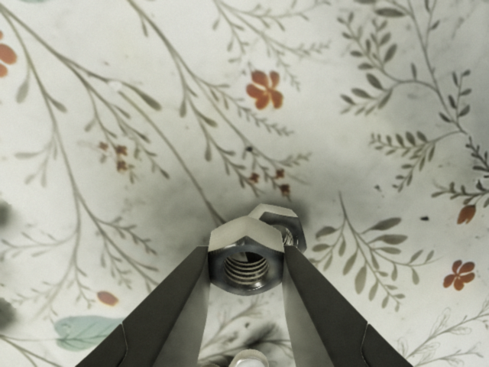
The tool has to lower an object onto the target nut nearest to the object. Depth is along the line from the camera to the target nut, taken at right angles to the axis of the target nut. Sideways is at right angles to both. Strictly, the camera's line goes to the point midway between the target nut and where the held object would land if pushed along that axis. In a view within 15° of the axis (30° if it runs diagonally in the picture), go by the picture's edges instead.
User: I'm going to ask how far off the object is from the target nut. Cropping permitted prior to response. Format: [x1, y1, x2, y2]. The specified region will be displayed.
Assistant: [150, 150, 360, 360]
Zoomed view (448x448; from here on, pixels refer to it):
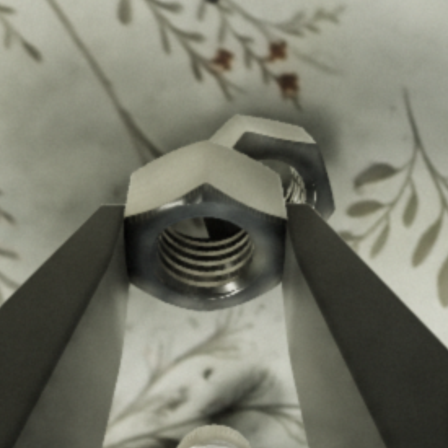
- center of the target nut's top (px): (267, 202)
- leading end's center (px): (205, 200)
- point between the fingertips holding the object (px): (198, 231)
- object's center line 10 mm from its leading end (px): (205, 248)
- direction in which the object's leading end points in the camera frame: [0.01, -0.49, 0.87]
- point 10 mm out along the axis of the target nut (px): (283, 230)
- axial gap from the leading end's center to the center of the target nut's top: 4 mm
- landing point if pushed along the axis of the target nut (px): (201, 189)

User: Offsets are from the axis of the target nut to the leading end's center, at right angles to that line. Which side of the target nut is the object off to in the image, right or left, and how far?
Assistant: Left, 9 mm

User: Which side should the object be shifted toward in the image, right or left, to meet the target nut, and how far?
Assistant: Right, 9 mm

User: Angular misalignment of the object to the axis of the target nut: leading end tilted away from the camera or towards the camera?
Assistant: towards

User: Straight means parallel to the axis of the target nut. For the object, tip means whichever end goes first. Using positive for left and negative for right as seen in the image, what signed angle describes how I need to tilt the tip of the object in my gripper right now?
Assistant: 13°

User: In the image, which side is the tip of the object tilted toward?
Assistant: Right

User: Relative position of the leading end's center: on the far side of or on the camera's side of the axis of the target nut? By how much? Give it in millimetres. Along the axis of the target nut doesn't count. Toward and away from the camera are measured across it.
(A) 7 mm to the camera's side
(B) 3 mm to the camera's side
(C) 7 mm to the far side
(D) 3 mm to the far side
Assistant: A

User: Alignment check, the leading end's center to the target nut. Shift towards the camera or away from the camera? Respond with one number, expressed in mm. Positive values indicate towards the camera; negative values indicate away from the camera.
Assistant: -7
